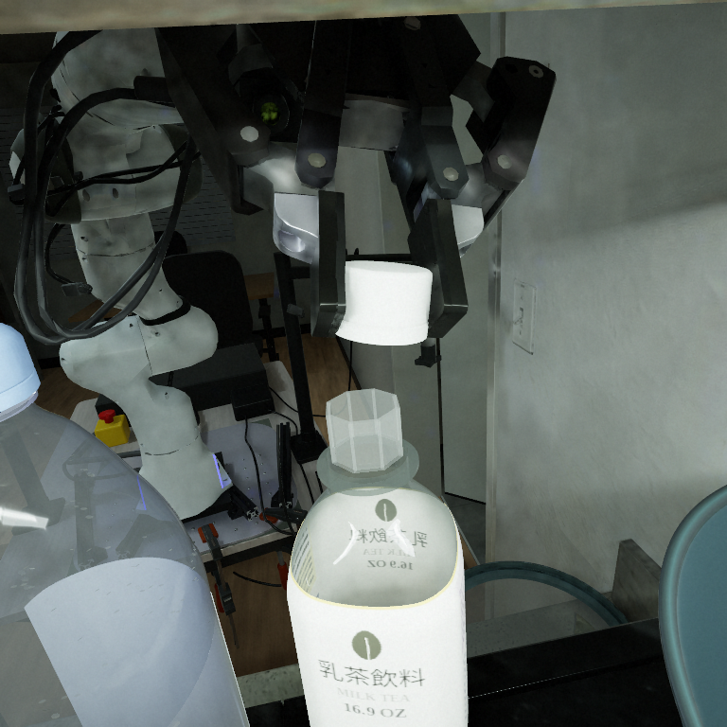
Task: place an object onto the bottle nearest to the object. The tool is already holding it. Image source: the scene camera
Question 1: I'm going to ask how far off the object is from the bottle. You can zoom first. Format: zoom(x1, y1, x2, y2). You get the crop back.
zoom(220, 220, 490, 490)
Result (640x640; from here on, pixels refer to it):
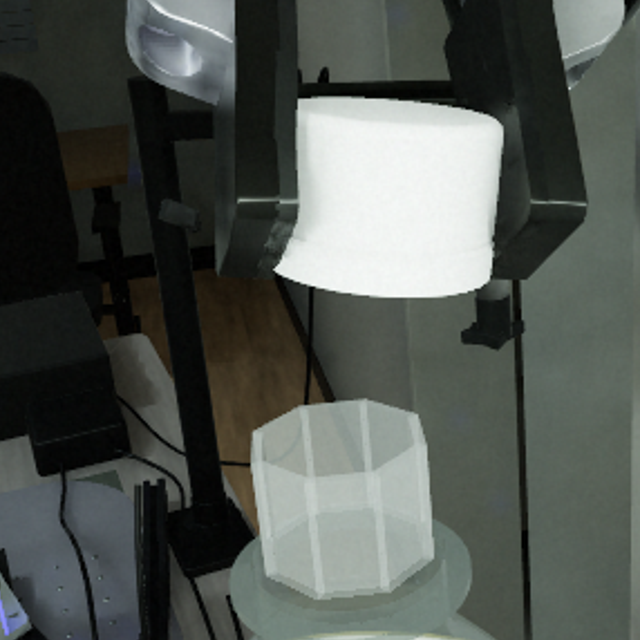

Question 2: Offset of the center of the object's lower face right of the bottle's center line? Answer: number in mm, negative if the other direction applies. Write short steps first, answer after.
Lower end at x=377, y=266, bottle at x=336, y=437
Gap along the axis ≈ 20.2 mm
Pushed straight on, it lands at x=387, y=406
Its miss has a component of 53.7 px right
Scale that way ≈ 7.51 px/mm
Offset = 53.7 / 7.51 = 7.2 mm
Final answer: 7.2

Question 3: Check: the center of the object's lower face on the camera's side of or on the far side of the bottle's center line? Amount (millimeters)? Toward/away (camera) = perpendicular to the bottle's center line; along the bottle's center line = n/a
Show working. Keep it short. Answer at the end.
Lower end at x=377, y=266, bottle at x=336, y=437
Gap along the axis ≈ 20.2 mm
Pushed straight on, it lands at x=387, y=406
Its miss has a component of 26.9 px away from the camera
Scale that way ≈ 3.38 px/mm
Offset = 26.9 / 3.38 = 8.0 mm
Final answer: Far side, 8.0 mm

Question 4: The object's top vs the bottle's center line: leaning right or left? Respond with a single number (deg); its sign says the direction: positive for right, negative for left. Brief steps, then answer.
Lower end at x=377, y=266
10 mm back along its center line: x=383, y=189
If it were straight, that would be at x=371, y=190
The difference has a component of 12.5 px right
At about 7.93 px/mm, that's 12.5 / 7.93 = 1.6 mm
Its top leans asin(1.6 / 10) = 9° that way, so its lower end points left
Final answer: 9

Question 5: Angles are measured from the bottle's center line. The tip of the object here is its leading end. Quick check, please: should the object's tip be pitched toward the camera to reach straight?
No

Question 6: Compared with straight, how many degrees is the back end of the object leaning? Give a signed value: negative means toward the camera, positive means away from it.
+4°
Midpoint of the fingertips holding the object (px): x=394, y=250
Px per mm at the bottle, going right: 7.7
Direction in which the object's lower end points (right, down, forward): [-0.07, 0.95, 0.31]
